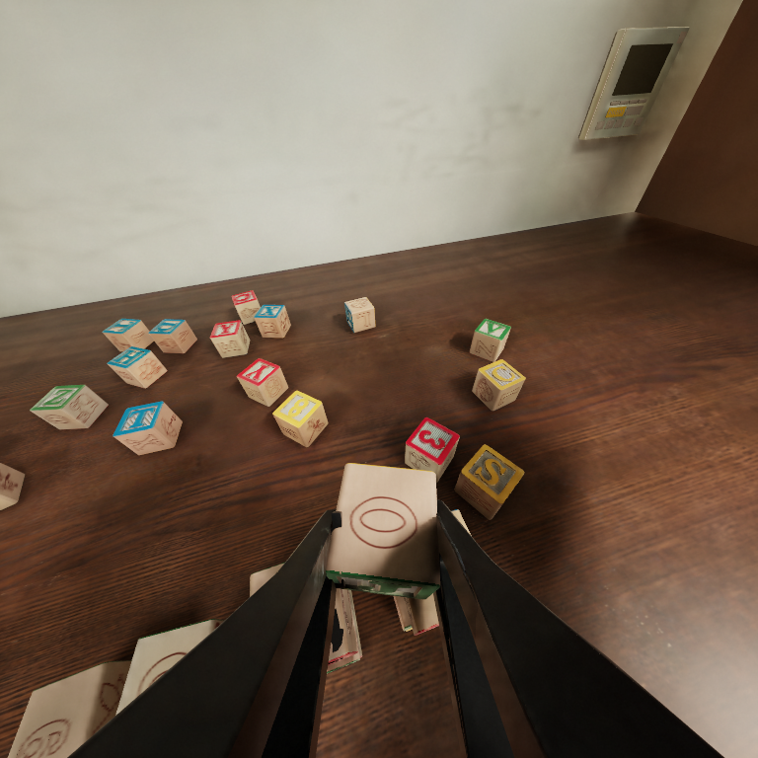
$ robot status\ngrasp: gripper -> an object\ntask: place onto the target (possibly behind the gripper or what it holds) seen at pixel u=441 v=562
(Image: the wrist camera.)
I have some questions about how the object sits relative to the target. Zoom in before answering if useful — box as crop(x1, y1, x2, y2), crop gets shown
crop(220, 388, 590, 758)
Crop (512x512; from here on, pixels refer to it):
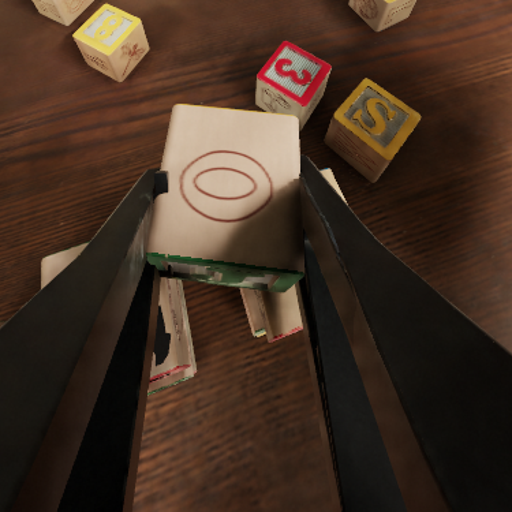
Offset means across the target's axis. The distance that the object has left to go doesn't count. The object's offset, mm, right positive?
-20.2 mm
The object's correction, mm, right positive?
20.2 mm
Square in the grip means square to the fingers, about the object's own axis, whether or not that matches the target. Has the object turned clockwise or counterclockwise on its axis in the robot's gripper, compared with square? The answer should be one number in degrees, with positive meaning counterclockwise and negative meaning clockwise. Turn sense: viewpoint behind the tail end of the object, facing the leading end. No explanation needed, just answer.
-7.8
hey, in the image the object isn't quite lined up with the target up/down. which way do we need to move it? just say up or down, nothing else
down
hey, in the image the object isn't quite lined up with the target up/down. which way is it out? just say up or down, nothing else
up
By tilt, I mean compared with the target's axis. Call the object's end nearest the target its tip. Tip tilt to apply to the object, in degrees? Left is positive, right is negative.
-3.0°
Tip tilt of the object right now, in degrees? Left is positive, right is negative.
+3.0°
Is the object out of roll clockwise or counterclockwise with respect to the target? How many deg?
22.2 deg clockwise
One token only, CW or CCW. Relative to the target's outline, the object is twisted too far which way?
CW
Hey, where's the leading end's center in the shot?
[227, 213]
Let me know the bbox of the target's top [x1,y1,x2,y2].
[234, 165, 391, 340]
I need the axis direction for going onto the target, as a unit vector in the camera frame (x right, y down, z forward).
[0.05, 0.70, 0.71]
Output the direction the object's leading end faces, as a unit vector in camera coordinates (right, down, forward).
[-0.01, 0.69, 0.72]
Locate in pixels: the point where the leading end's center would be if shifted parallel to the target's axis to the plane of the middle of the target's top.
[227, 216]
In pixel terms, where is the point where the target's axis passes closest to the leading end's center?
[307, 238]
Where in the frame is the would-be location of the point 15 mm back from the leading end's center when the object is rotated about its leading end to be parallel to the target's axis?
[225, 196]
